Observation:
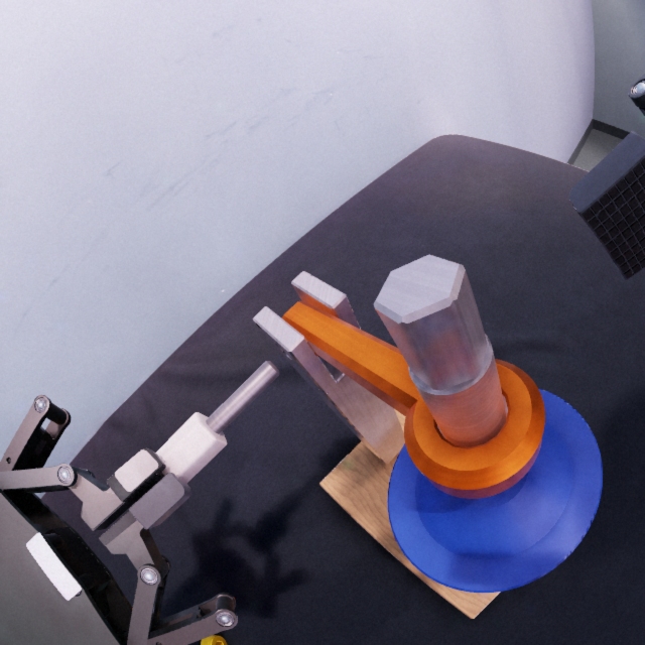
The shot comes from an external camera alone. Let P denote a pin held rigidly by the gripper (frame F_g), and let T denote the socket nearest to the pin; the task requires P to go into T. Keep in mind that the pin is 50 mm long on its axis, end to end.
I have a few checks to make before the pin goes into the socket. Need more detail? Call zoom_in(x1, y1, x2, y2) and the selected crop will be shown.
zoom_in(200, 310, 330, 440)
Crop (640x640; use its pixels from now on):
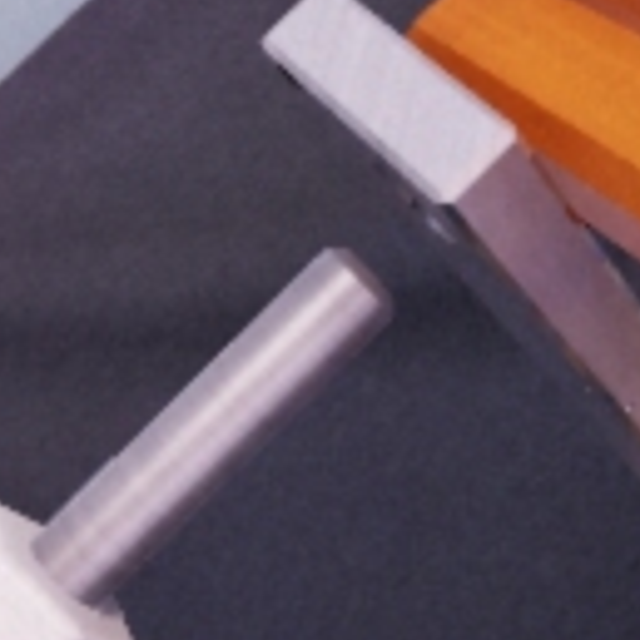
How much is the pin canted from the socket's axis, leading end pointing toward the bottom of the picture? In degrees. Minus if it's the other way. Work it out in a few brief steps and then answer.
Leading end at (370, 272)
30 mm back along its center line: (43, 595)
If it were straight, that would be at (44, 595)
The difference has a component of 1.0 px toward the top of the picture
At about 15.71 px/mm, that's 1.0 / 15.71 = 0.1 mm
Its tail end leans asin(0.1 / 30) = 0° that way
Final answer: 0
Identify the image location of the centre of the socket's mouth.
(415, 201)
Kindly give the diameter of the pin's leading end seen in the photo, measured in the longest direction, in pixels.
94
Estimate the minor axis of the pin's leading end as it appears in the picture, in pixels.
1
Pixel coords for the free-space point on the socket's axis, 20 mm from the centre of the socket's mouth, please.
(188, 426)
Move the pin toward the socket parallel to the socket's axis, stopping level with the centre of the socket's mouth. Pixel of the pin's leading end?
(427, 216)
